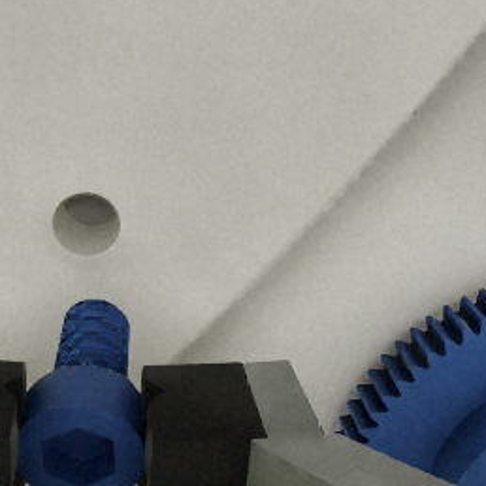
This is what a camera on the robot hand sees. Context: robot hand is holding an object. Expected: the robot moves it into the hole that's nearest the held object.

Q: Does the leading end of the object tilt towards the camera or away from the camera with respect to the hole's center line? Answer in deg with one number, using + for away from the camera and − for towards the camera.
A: -3
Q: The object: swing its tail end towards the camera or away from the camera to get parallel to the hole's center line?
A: Towards
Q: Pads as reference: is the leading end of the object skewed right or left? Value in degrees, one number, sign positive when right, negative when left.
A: 3
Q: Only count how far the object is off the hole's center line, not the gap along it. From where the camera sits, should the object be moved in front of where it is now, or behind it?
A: in front
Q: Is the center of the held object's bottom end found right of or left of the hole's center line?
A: Right
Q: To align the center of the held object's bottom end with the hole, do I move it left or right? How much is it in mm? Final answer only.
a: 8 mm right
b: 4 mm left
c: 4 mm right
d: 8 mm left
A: b
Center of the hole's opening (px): [86, 224]
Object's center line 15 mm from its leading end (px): [88, 389]
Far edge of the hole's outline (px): [81, 255]
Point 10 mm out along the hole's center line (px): [80, 248]
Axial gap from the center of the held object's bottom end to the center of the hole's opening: 14 mm
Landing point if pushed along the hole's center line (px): [102, 285]
